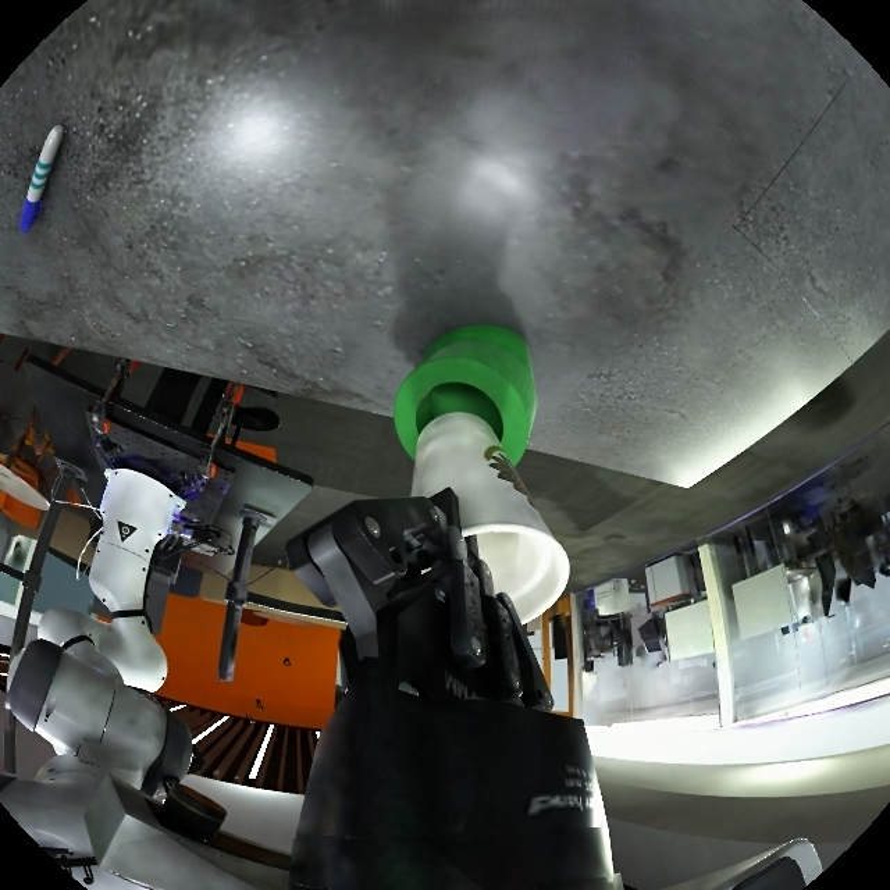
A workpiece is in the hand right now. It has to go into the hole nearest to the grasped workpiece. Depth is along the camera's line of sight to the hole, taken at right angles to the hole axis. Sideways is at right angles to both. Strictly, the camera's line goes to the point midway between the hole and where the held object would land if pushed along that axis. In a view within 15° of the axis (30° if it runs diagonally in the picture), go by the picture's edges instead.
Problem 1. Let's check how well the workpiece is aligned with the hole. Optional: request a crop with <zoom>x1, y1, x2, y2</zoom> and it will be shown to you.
<zoom>260, 330, 530, 600</zoom>
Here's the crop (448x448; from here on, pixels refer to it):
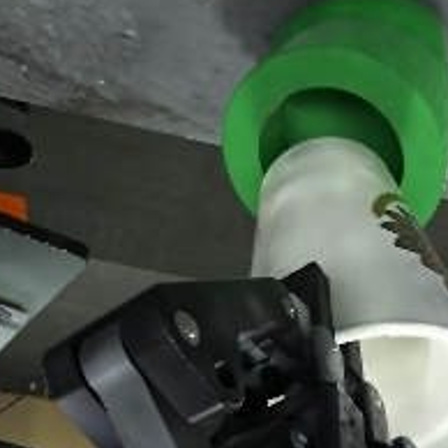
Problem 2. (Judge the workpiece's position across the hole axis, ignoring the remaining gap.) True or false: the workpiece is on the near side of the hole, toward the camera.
False
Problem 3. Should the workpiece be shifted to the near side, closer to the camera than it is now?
Yes
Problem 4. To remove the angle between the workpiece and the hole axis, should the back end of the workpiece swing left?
Yes
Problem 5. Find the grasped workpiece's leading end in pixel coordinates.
(326, 195)
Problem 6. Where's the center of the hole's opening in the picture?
(329, 159)
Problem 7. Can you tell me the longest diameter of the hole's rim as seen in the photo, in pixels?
151
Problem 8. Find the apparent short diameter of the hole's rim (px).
131
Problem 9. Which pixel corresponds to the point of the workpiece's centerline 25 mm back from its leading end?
(332, 223)
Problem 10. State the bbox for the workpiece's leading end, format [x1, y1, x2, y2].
[260, 135, 390, 249]
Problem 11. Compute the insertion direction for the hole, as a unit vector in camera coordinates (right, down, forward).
[0.31, -0.45, 0.84]
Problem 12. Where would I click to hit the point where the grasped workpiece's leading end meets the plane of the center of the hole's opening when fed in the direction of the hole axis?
(333, 184)
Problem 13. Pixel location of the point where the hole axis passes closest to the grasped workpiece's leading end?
(322, 169)
